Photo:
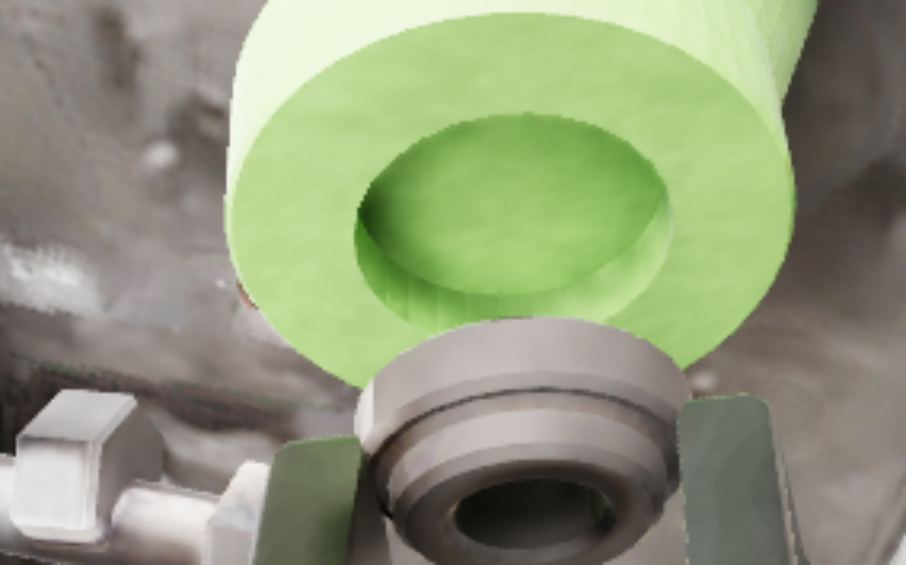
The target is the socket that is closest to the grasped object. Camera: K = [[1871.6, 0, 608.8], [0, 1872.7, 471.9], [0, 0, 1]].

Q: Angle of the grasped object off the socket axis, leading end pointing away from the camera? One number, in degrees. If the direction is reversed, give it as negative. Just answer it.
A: -7.9
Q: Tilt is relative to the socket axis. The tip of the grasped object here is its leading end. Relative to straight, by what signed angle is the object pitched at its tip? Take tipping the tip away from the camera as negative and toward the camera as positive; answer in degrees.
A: +7.9°
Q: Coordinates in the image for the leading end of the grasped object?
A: (523, 406)
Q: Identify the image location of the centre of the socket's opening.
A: (514, 237)
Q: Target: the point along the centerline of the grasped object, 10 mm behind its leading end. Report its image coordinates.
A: (529, 523)
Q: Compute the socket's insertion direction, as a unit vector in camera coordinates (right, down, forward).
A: [-0.08, -0.79, 0.61]
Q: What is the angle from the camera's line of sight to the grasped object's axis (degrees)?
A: 57.8°
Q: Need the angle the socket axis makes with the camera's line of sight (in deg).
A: 44.8°
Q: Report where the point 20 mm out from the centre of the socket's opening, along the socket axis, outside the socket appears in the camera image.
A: (526, 429)
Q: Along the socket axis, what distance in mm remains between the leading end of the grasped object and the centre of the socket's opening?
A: 17 mm
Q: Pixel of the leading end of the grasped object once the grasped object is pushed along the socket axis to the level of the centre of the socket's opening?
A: (512, 241)
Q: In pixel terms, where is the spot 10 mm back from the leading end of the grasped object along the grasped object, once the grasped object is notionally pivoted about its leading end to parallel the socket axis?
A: (530, 512)
